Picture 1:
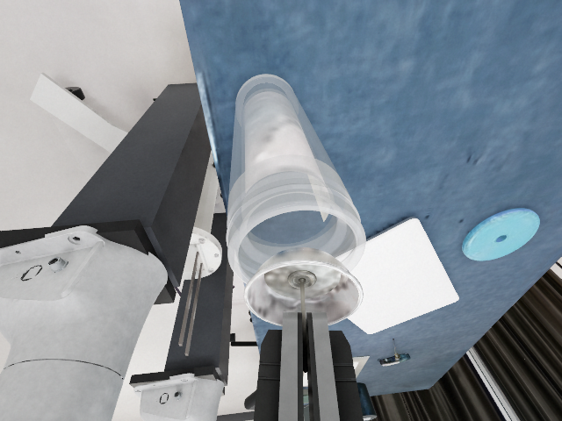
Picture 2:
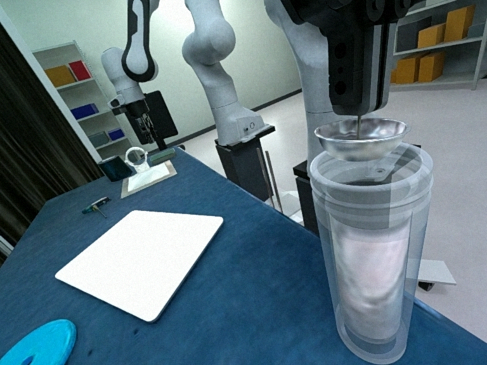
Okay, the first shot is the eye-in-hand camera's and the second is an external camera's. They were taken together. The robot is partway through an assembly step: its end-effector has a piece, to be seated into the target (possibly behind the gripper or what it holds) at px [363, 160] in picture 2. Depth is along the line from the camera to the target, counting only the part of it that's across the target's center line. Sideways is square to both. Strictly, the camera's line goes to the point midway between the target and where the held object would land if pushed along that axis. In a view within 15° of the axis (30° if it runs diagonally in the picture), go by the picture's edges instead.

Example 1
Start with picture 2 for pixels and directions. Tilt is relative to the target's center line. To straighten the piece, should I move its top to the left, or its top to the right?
Top to the left
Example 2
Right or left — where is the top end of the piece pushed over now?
It is pushed over to the right.
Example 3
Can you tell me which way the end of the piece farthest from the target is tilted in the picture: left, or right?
Right
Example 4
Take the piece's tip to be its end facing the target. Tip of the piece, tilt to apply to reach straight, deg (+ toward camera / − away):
-5°
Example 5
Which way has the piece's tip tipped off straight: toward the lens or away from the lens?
Toward the lens, by 5°.
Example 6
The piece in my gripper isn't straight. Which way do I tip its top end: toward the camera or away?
Toward the camera.
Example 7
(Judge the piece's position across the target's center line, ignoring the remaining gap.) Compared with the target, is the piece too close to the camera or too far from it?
Too far
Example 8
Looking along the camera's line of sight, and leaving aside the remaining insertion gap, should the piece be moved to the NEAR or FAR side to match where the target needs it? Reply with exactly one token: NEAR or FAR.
NEAR
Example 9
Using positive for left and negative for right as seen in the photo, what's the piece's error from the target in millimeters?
+4 mm
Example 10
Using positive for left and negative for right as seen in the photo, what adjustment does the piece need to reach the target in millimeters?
-4 mm
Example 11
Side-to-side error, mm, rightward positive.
-4 mm
